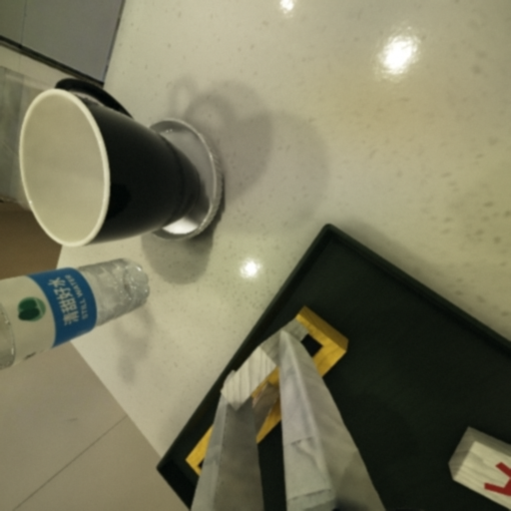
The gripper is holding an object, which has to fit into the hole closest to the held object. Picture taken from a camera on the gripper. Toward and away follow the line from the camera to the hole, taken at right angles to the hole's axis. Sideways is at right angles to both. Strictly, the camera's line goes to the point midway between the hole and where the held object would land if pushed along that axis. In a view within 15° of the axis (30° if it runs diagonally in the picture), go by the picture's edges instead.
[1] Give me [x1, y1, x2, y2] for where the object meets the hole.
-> [200, 210, 450, 460]
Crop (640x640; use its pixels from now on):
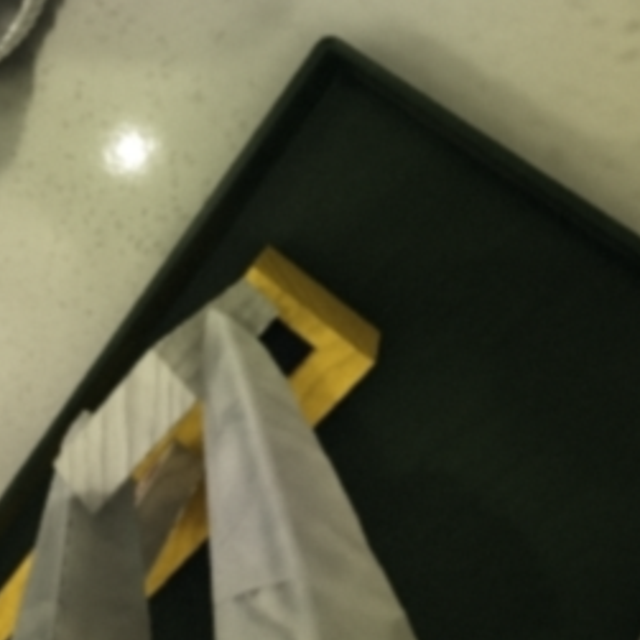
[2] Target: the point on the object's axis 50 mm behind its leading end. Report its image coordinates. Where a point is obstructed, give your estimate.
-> (135, 420)
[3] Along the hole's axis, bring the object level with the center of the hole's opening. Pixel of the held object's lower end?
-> (243, 306)
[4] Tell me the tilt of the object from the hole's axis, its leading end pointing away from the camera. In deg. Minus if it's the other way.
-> 8.5
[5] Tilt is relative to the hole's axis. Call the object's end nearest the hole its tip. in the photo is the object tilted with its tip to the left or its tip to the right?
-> right
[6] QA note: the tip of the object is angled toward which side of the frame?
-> Right
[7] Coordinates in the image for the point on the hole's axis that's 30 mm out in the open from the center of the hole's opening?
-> (227, 438)
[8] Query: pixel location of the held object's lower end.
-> (222, 337)
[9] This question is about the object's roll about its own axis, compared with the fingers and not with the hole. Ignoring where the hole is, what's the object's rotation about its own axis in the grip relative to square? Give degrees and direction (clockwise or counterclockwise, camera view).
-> 12.0° counterclockwise
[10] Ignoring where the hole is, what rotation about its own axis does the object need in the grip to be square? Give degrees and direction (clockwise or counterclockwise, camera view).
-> 12.0° clockwise
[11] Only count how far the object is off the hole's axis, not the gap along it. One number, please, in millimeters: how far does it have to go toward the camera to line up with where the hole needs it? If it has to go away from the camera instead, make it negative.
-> -16 mm
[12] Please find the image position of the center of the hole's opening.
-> (260, 373)
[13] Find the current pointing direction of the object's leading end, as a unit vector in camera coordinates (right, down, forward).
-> [0.45, 0.00, 0.89]
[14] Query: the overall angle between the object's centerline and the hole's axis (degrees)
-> 9.9°
